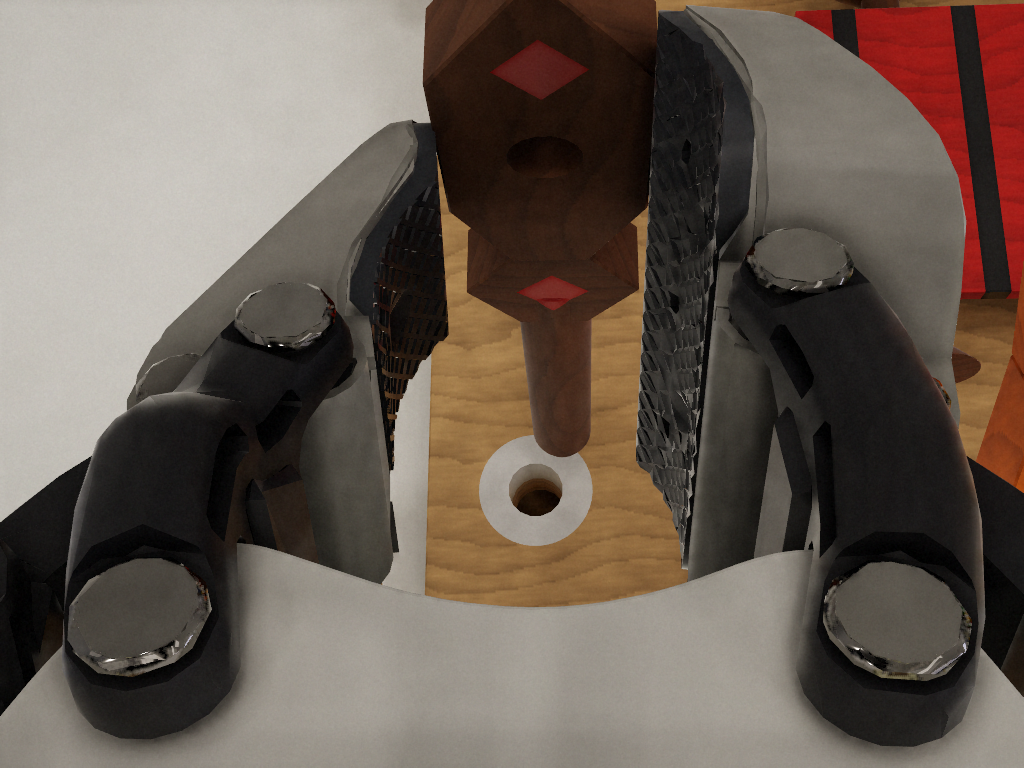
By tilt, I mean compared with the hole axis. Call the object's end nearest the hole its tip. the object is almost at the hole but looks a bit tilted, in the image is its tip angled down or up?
its tip is angled down.
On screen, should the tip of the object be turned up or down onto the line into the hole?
up
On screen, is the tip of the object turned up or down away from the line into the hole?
down
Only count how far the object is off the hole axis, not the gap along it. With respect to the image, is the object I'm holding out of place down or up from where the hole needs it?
up
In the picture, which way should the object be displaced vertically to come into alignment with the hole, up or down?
Down
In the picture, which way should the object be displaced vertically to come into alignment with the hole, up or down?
Down
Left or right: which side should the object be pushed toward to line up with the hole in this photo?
left
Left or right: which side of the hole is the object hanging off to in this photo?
right
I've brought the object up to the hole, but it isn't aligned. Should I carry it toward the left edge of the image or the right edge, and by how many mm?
The left edge, 6.3 mm
